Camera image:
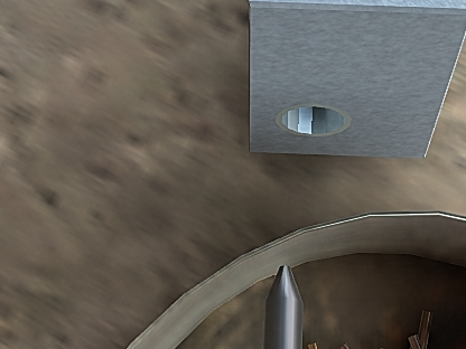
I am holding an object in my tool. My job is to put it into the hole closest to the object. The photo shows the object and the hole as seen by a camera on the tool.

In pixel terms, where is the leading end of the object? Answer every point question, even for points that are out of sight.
(284, 267)
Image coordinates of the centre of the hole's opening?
(313, 120)
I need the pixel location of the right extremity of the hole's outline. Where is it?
(345, 121)
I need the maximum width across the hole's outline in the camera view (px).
63 px
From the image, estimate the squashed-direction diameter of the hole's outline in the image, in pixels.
27 px
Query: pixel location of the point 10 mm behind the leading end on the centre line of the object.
(282, 333)
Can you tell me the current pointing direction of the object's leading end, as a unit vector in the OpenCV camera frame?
[0.05, -0.80, 0.60]
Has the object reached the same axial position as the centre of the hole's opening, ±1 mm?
No
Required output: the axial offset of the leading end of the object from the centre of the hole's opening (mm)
29 mm
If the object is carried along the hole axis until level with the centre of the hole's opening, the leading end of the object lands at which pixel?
(288, 99)
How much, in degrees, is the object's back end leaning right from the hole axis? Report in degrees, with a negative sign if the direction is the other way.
-1
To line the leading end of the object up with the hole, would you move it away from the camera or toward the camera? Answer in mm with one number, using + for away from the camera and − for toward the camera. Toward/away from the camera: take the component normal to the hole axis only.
8
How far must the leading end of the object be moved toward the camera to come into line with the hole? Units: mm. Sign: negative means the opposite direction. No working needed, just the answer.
-8
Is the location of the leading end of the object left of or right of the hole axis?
Left
